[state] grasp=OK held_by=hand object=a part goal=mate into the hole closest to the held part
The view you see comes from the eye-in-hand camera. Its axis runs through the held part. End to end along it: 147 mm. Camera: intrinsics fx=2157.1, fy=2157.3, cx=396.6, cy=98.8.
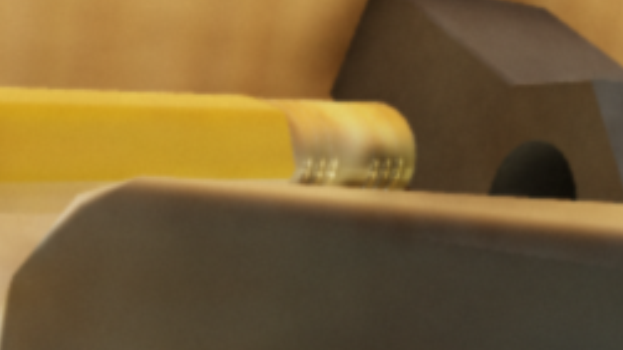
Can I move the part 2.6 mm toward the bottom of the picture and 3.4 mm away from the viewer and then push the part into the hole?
Not yet. That move goes the wrong way. Tilt the part's back end 5° toward the top of the picture and 18° away from the viewer, pivoting on its leading end. Move the part 2.6 mm toward the bottom of the picture and 3.4 mm toward the viewer. Then push it straight in.

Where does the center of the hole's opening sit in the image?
(530,213)

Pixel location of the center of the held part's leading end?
(376,156)

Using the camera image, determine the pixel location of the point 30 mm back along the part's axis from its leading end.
(69,155)

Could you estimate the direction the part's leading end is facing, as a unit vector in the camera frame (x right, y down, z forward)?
[0.60, 0.02, 0.80]

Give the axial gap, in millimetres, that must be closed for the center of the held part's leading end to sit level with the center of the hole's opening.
11.9 mm

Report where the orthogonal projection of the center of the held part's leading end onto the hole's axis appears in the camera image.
(398,196)

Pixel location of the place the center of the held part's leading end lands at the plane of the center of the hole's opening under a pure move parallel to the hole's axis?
(506,175)

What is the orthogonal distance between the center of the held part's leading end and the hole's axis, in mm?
4.3 mm

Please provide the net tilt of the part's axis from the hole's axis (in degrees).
19°
